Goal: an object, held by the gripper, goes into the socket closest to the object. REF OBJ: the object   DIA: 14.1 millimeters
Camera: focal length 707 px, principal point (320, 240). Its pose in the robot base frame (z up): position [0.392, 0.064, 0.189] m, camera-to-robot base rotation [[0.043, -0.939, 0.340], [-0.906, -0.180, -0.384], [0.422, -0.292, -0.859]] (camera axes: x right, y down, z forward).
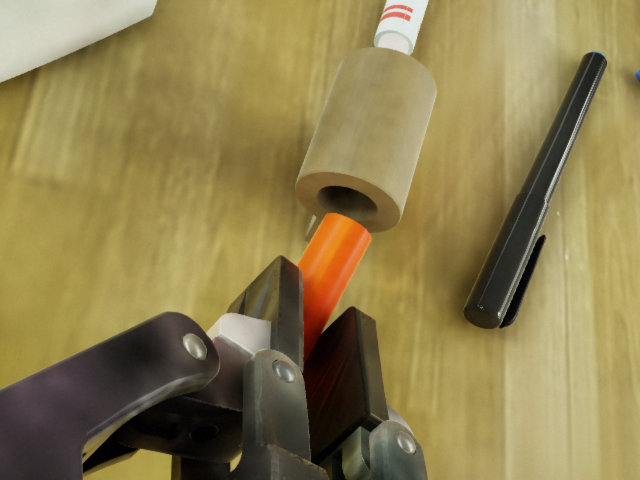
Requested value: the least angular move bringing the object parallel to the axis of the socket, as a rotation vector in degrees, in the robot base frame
[3, 10, 7]
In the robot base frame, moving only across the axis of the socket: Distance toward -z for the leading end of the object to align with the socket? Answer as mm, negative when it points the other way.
-1.8
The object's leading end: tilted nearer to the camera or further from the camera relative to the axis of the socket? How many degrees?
Nearer, 7°
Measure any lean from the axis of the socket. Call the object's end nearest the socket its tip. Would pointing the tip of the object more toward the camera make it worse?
Yes
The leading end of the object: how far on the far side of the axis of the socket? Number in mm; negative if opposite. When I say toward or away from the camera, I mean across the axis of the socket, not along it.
2.7
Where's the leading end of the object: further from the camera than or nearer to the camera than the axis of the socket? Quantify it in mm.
Further, 2.7 mm
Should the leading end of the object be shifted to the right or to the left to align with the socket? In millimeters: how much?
Left, 2.3 mm
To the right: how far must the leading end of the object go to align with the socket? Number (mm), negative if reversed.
-2.3
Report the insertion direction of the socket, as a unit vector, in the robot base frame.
[0.96, -0.28, 0.00]
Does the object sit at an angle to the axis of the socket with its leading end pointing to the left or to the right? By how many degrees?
Right, 10°
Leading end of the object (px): (348, 227)
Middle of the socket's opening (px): (347, 204)
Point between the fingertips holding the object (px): (303, 320)
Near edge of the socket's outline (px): (351, 188)
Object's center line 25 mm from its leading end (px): (304, 307)
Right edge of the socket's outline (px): (377, 214)
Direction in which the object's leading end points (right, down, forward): [0.47, -0.83, 0.30]
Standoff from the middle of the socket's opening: 5.1 mm
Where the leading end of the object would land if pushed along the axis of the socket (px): (353, 211)
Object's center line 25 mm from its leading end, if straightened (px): (321, 311)
